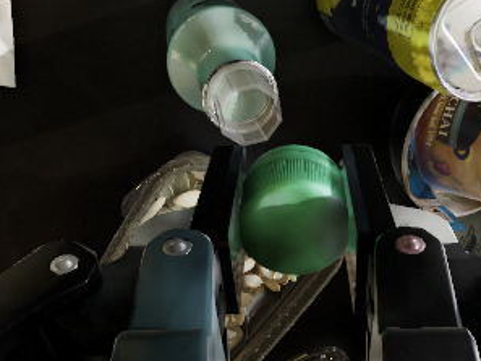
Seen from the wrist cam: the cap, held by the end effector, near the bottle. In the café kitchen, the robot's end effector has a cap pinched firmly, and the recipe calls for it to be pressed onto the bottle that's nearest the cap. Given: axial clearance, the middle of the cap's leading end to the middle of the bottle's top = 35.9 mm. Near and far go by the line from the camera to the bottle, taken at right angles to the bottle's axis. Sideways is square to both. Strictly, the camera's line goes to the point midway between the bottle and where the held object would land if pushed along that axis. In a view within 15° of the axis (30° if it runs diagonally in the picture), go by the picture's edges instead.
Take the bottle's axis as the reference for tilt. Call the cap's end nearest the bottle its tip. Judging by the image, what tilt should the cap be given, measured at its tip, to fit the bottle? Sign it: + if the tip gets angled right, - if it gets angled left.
-15°

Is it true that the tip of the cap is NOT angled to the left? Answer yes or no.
yes

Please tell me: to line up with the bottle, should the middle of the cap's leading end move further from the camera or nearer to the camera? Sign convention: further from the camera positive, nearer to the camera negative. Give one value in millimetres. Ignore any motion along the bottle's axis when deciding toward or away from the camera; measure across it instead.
-7.7

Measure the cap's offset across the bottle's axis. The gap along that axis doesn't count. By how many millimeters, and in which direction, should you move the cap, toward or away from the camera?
7.7 mm toward the camera

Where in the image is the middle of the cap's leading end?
(294, 189)

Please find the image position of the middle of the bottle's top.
(250, 115)

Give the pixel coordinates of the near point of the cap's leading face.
(273, 148)

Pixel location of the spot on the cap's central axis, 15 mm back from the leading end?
(294, 223)

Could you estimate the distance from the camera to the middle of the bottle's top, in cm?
14.6 cm

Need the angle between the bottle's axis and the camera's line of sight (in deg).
23 deg

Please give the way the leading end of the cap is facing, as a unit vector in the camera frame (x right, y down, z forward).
[-0.05, -0.34, 0.94]

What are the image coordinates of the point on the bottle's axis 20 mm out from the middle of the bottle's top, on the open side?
(264, 141)

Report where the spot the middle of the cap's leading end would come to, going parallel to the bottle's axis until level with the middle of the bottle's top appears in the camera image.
(263, 133)
